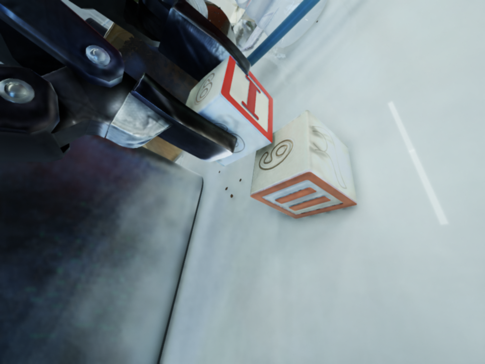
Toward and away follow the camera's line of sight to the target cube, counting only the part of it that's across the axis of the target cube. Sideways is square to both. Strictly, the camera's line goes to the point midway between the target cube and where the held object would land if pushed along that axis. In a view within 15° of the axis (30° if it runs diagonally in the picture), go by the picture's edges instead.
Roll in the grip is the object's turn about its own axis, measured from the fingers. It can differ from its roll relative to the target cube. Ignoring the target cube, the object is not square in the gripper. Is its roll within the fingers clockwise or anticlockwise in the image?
Anticlockwise
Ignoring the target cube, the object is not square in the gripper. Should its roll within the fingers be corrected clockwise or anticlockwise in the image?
Clockwise
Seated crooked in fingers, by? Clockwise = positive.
-12.9°
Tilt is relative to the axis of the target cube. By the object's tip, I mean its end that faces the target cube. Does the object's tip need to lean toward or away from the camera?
It needs to lean toward the camera.
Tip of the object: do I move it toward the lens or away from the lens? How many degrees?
Toward the lens, 6.8°
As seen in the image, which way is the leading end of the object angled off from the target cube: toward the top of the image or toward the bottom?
bottom
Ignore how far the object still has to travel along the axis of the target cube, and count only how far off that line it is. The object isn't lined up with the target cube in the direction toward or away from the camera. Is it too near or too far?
Too far
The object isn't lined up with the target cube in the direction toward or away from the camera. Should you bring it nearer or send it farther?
Nearer
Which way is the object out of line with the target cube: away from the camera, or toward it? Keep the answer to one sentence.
It is out of line away from the camera.
